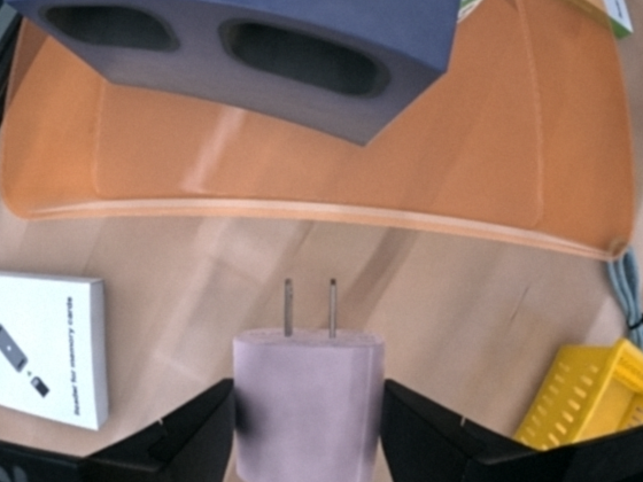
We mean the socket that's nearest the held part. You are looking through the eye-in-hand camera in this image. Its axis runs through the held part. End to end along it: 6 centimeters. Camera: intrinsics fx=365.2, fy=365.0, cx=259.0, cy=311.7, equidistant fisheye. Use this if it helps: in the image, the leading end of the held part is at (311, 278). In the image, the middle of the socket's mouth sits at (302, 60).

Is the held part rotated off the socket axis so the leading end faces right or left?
left
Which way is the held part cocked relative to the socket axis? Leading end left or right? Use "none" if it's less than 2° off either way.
left
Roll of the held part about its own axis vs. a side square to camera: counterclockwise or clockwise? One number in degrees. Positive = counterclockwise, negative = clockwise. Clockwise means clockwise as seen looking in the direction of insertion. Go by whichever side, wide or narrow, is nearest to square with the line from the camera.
6
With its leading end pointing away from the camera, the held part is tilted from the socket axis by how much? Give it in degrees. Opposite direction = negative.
7
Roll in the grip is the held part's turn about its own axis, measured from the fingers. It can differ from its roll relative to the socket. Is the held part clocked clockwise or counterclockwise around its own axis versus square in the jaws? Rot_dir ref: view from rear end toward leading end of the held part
counterclockwise
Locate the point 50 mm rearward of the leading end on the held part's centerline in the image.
(307, 442)
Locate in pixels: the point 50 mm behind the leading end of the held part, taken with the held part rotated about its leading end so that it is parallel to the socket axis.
(257, 426)
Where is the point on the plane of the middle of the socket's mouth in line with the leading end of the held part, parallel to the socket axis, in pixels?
(373, 85)
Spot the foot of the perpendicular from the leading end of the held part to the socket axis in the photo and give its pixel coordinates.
(237, 254)
